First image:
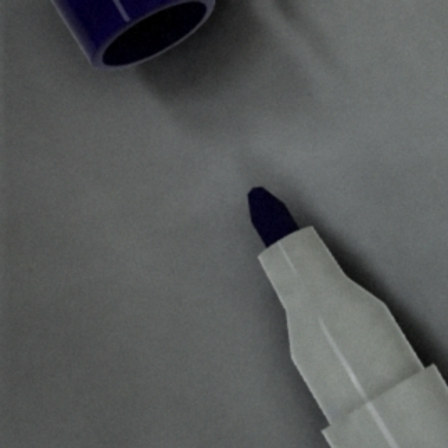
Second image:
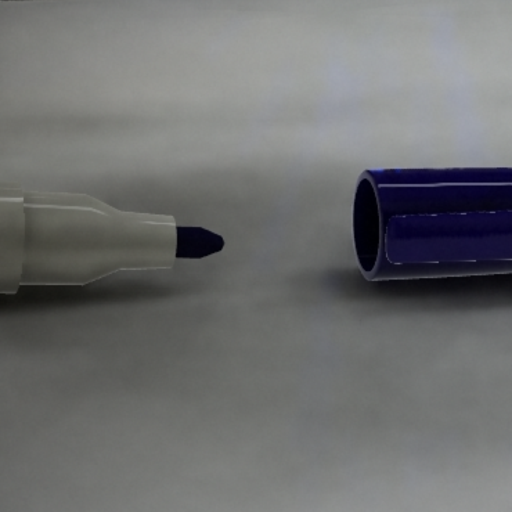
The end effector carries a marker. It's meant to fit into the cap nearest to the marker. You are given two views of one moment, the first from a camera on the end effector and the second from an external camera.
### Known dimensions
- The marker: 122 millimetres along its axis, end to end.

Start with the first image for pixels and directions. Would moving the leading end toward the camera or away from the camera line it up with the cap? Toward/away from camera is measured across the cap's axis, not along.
toward
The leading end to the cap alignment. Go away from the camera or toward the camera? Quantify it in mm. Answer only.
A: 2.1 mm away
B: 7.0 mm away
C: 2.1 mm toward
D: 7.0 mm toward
C
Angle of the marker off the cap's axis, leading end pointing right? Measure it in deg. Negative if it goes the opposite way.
1
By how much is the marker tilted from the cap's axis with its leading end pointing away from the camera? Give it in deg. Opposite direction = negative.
3
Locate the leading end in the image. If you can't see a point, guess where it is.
[252, 187]
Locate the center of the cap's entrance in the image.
[155, 34]
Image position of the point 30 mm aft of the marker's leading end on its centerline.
[384, 408]
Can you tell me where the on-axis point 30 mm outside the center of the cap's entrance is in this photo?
[296, 258]
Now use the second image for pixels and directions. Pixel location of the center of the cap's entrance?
[366, 225]
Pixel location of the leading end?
[224, 243]
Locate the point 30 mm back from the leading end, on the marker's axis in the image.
[4, 237]
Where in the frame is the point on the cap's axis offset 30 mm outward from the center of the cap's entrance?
[155, 232]
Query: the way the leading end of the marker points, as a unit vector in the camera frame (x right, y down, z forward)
[0.93, 0.03, 0.35]
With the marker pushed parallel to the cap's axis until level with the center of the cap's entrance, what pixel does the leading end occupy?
[365, 238]
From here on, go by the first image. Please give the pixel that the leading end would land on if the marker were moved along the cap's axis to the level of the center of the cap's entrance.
[159, 38]
